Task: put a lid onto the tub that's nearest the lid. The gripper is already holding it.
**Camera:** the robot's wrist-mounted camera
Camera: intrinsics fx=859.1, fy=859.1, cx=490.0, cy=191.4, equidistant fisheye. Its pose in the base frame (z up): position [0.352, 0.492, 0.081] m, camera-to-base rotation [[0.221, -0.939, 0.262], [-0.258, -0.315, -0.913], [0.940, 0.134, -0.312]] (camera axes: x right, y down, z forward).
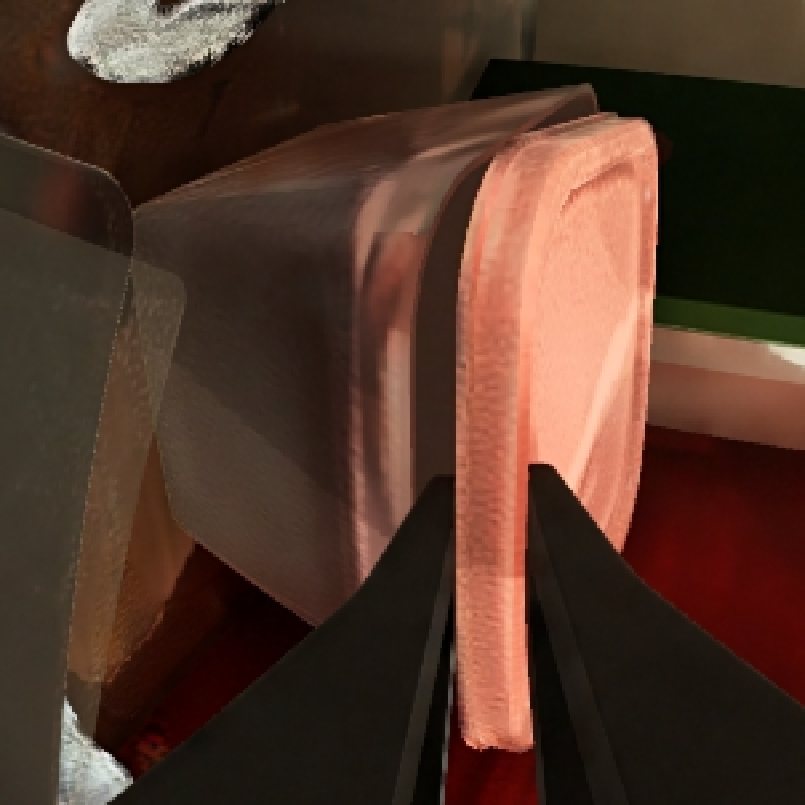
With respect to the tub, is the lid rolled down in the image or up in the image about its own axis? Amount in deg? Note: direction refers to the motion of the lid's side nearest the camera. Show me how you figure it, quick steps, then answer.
Across its leading end, its midline runs from (551, 622) to (569, 121)
Matched to the tub, that would run from (560, 601) to (558, 127)
So it's rolled about 8° up in the image
Answer: 8° up

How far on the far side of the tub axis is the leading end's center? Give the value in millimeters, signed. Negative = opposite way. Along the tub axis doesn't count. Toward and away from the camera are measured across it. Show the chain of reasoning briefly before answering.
Leading end at (561, 401), tub at (524, 373)
Gap along the axis ≈ 6.8 mm
Pushed straight on, it lands at (527, 394)
Its miss has a component of 7.2 px away from the camera
Scale that way ≈ 1.25 px/mm
Offset = 7.2 / 1.25 = 5.8 mm
Answer: +5.8

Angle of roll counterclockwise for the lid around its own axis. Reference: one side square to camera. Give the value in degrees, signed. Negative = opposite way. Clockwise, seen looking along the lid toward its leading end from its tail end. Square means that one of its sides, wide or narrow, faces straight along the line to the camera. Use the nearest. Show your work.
Across its leading end, its midline runs from (551, 622) to (569, 121)
Square to the camera, that would run from (522, 665) to (594, 136)
So it's rolled about 23° counterclockwise
Answer: +23

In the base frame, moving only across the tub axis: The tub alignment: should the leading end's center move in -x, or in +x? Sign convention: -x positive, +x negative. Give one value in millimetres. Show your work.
Move down in the image ≈ -3.8 mm, along [-1.00, -0.06, 0.00]
Move away from the camera ≈ -5.7 mm, along [0.06, -1.00, 0.00]
x: -3.8 × -1.0 + -5.7 × 0.06 = 3.5 mm
Answer: -3.5

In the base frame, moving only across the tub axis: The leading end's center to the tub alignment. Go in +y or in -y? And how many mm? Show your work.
Move down in the image ≈ -3.8 mm, along [-1.00, -0.06, 0.00]
Move away from the camera ≈ -5.7 mm, along [0.06, -1.00, 0.00]
y: -3.8 × -0.06 + -5.7 × -1.0 = 5.9 mm
Answer: 5.9 mm +y

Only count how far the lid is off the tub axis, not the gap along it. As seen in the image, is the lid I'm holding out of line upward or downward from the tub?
downward

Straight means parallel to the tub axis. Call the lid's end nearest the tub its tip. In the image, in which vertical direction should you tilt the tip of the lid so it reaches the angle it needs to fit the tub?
Up

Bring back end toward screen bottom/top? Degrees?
Toward screen bottom, 4°

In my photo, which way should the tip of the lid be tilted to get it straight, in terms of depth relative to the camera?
Toward the camera

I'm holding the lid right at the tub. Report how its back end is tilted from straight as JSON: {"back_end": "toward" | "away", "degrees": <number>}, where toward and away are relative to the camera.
{"back_end": "toward", "degrees": 2}

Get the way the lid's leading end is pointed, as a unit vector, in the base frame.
[-0.07, -0.03, -1.00]

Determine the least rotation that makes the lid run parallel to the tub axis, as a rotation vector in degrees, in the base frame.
[2, -4, 0]

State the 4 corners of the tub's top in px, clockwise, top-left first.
(407, 203), (604, 68), (574, 444), (418, 742)

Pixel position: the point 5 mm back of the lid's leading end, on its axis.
(587, 404)

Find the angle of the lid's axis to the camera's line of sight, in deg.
77

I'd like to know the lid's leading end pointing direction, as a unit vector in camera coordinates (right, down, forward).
[-0.94, -0.06, 0.33]

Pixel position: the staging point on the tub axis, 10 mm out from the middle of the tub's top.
(576, 383)

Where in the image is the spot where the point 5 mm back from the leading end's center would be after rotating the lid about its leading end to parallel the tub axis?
(587, 406)

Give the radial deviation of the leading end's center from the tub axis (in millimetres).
6.9
